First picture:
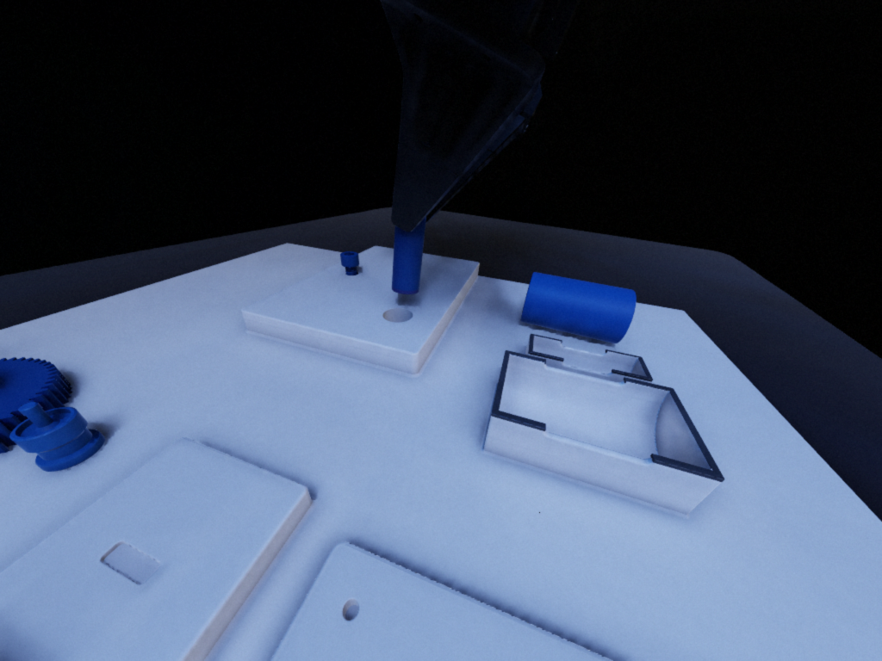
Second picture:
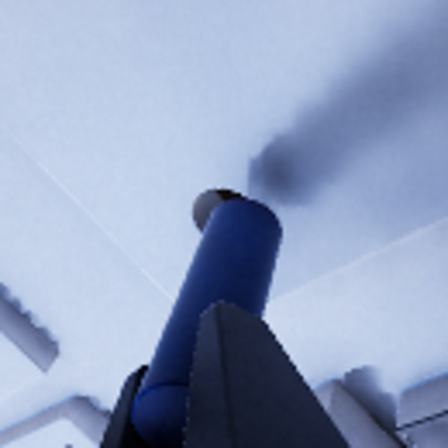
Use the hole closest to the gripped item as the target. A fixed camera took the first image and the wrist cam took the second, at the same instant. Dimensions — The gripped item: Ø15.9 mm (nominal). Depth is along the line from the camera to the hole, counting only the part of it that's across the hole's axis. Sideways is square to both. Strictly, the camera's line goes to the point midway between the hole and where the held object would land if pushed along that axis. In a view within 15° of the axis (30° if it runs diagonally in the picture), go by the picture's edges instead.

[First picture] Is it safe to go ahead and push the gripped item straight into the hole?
No. Tilt the gripped item's tail end 5° left and 7° toward the camera, pivoting on its leading end. Shift the gripped item 4.5 mm left and 9.9 mm toward the camera. Then guide it straight in.
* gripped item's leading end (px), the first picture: [405, 290]
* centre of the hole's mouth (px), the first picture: [397, 314]
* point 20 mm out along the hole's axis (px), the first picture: [397, 281]
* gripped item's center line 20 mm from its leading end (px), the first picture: [408, 255]
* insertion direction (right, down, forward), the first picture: [-0.06, 0.85, 0.53]
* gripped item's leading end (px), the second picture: [245, 229]
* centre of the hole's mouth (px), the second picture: [226, 219]
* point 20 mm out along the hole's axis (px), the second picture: [194, 279]
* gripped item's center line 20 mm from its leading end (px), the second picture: [225, 293]
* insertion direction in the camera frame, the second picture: [0.23, -0.44, 0.87]
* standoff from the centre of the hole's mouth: 10.7 mm
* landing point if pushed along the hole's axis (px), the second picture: [260, 199]
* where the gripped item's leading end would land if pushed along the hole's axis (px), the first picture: [405, 306]
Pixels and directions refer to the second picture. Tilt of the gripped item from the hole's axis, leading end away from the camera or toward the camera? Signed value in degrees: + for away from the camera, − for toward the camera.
7
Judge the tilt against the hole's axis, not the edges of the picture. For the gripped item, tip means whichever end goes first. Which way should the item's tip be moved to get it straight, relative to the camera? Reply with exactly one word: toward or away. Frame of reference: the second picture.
toward
